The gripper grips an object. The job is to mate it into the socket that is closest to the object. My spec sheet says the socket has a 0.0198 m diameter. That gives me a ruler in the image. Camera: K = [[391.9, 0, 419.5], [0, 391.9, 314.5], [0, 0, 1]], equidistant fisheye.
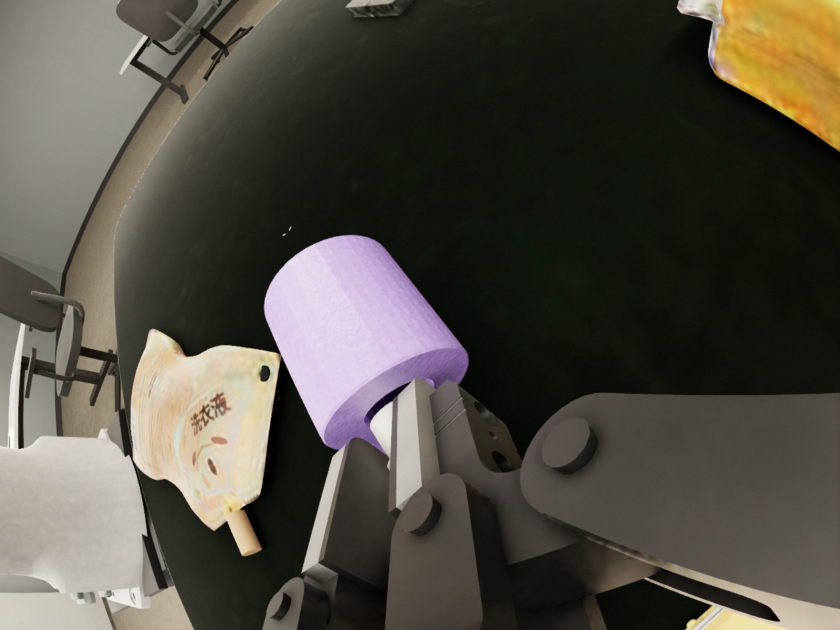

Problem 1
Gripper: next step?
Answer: Shift the object 0.2 cm right. Then slide it straight in.

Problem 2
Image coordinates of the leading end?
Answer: (395, 410)

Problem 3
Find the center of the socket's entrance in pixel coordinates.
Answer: (399, 404)

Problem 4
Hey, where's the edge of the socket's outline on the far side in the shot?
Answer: (406, 415)

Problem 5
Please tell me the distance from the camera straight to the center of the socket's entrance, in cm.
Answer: 9.7 cm

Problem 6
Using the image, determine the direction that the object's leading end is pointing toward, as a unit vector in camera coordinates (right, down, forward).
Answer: [-0.55, -0.68, 0.48]

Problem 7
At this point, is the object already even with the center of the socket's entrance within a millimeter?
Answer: yes
